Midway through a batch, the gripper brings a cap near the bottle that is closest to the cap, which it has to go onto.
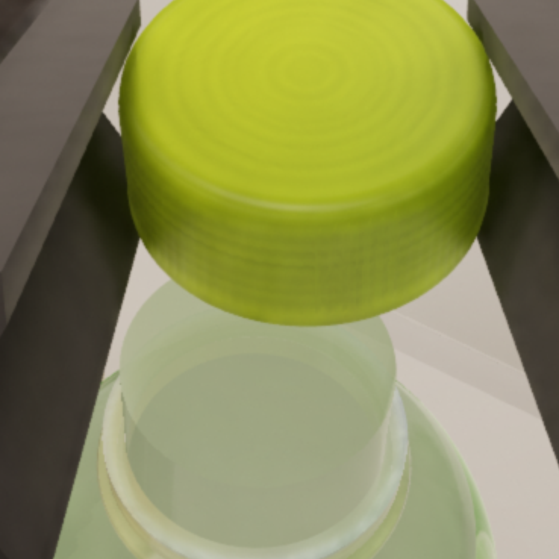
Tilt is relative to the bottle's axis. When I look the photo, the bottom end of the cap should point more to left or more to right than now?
left

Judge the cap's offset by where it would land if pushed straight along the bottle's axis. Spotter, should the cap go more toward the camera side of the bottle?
Yes

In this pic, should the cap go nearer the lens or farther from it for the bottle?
Nearer

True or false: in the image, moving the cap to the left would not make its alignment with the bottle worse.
True
